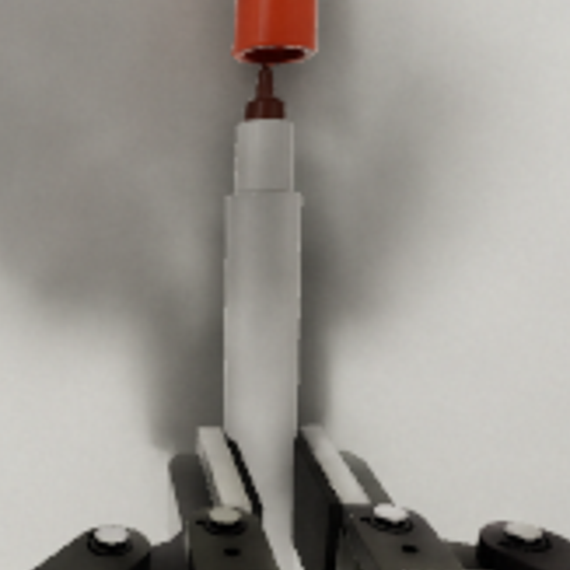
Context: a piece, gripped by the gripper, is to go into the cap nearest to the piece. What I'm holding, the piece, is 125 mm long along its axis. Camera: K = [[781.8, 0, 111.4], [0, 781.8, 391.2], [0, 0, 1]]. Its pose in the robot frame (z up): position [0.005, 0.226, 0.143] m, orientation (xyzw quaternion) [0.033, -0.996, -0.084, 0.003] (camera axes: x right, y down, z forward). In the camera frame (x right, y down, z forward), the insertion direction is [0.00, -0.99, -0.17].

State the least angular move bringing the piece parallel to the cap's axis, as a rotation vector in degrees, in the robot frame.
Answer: [-3, 0, -1]
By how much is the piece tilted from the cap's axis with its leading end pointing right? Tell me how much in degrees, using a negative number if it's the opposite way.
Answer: -1
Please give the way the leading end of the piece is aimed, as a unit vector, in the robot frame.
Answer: [0.08, -1.00, -0.05]
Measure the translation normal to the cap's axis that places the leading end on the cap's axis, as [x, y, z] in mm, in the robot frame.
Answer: [-1.6, -0.1, 0.2]
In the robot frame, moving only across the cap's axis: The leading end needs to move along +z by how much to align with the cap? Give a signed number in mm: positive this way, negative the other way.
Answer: 0.2
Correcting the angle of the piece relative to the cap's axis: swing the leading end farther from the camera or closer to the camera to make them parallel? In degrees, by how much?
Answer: 3° closer
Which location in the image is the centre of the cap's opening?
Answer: (274, 55)
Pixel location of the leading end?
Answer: (265, 61)
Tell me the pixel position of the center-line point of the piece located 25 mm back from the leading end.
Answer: (263, 190)
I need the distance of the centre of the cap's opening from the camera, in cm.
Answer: 17.3 cm
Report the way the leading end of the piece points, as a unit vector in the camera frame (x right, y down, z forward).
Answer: [-0.01, -0.99, -0.12]
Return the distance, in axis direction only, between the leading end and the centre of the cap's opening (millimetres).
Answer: 1.1
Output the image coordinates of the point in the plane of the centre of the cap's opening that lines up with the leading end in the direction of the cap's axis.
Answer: (265, 55)
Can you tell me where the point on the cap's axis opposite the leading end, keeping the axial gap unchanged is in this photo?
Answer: (273, 61)
